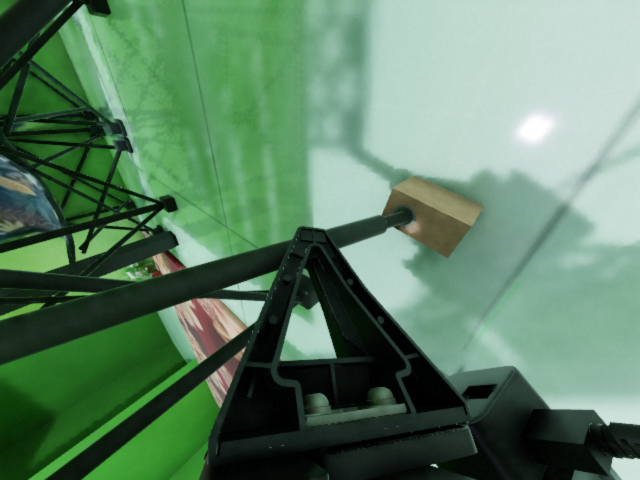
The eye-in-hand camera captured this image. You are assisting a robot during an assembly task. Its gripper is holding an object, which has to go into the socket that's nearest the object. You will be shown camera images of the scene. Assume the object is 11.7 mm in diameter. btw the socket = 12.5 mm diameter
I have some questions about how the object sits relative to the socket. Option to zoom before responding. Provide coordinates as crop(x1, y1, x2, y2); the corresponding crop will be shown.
crop(350, 160, 450, 260)
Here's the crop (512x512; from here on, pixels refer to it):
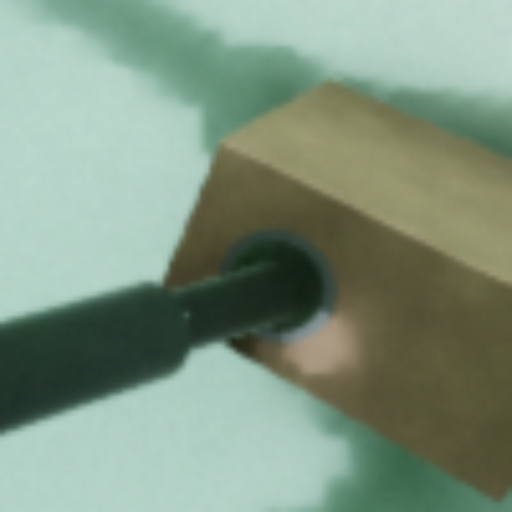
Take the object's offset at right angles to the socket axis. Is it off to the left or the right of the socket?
right
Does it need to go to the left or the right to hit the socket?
left
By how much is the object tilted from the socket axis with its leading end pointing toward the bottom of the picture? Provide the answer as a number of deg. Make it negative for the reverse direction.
+3
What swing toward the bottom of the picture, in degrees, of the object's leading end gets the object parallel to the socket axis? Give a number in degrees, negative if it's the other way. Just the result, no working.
-3
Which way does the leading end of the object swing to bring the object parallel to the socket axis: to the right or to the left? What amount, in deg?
Left, 15 degrees
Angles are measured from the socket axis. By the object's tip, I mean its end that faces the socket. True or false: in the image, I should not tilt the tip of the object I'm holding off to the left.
False
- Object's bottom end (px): (276,291)
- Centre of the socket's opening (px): (275,286)
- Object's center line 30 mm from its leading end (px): (110,343)
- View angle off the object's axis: 38 degrees
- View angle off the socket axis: 30 degrees
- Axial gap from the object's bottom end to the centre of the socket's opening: 3 mm
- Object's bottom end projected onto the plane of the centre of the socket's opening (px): (287,283)
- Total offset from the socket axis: 2 mm
